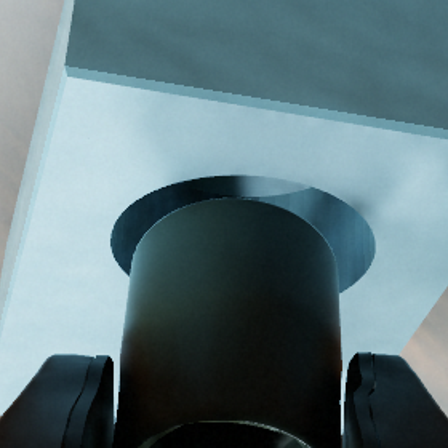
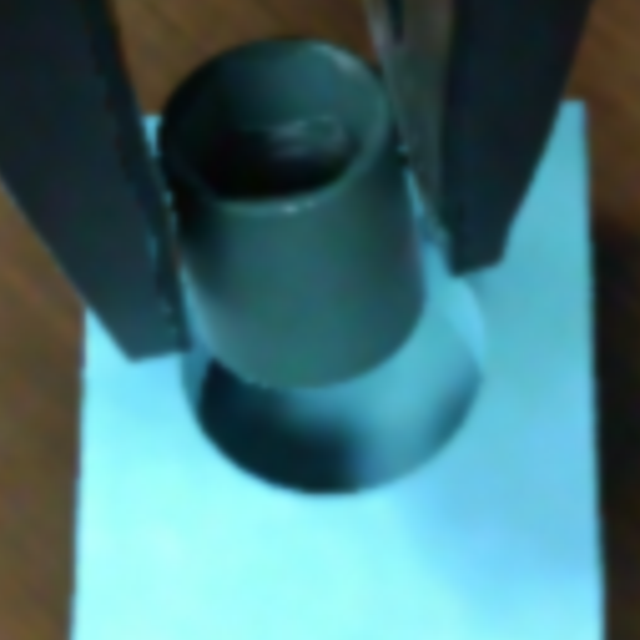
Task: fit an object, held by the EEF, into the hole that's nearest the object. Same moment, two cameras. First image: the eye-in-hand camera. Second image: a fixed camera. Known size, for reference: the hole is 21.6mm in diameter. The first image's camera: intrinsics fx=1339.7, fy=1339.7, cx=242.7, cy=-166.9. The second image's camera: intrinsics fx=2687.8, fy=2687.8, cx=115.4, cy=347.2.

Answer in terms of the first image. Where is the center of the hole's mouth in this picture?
[242, 248]
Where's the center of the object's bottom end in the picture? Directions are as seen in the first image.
[234, 270]
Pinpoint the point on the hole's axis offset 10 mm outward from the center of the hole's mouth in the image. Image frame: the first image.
[239, 369]
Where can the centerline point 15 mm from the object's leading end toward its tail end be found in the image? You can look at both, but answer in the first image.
[228, 438]
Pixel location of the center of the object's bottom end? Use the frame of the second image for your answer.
[311, 303]
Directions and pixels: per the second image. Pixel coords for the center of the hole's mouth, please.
[330, 351]
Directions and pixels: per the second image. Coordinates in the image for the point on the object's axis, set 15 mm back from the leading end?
[282, 158]
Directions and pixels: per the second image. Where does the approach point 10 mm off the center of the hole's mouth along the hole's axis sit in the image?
[320, 291]
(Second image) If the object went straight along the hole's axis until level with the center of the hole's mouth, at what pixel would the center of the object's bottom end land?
[315, 322]
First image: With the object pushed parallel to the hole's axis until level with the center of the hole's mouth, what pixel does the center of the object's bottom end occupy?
[235, 232]
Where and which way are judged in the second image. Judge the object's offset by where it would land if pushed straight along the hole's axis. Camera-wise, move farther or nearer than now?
Nearer
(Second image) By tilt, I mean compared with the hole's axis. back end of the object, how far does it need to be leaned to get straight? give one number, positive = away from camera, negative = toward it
-15°
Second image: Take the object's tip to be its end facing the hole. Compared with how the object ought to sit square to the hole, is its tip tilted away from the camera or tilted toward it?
Toward it
